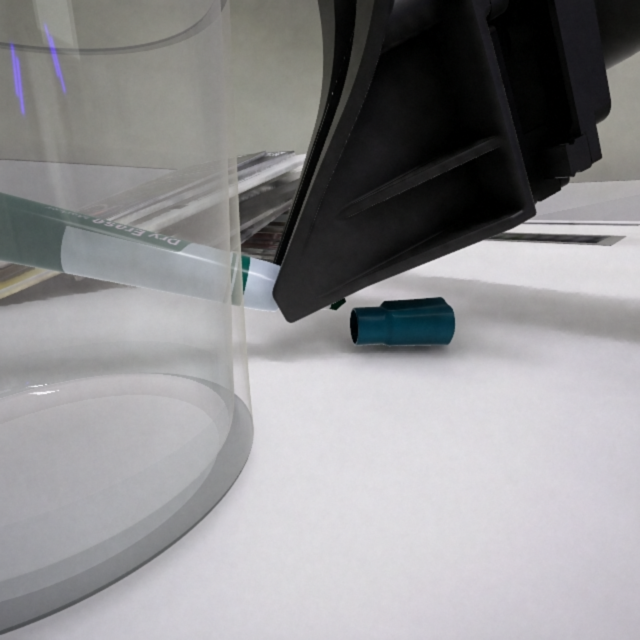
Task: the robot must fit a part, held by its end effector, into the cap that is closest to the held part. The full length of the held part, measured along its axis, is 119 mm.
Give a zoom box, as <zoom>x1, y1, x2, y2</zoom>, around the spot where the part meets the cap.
<zoom>270, 230, 430, 390</zoom>
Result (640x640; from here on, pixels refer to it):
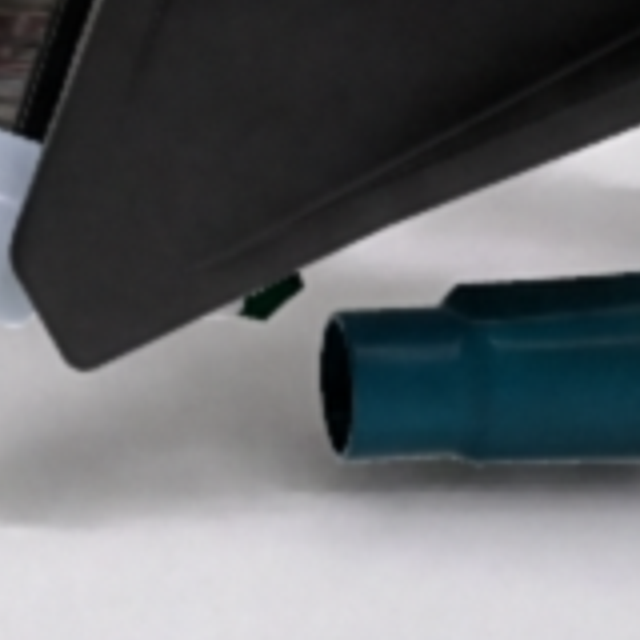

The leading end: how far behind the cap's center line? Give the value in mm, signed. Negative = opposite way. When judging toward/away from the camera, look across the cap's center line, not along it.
-2

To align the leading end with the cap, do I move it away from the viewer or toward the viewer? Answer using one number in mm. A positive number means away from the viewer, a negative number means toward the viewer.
2

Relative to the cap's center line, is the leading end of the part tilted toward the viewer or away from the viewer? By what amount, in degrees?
8 degrees away

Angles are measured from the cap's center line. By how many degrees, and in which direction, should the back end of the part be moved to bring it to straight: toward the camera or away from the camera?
8°, away from the camera

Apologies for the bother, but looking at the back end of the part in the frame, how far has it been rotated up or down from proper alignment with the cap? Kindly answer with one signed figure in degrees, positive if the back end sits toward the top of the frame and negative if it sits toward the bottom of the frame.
+14°

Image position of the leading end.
(295, 290)

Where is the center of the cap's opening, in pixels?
(336, 387)

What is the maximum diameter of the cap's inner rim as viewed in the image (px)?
135

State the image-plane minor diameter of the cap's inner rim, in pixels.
31

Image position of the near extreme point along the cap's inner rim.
(352, 388)

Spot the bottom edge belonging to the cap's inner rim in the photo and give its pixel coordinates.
(339, 455)

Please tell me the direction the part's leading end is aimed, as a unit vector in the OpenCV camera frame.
[0.94, 0.20, 0.28]

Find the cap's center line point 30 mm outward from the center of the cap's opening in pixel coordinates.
(6, 404)

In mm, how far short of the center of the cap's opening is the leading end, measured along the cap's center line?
4 mm

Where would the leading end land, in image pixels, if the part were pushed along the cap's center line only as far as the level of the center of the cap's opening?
(336, 288)

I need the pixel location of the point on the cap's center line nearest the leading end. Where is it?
(295, 389)
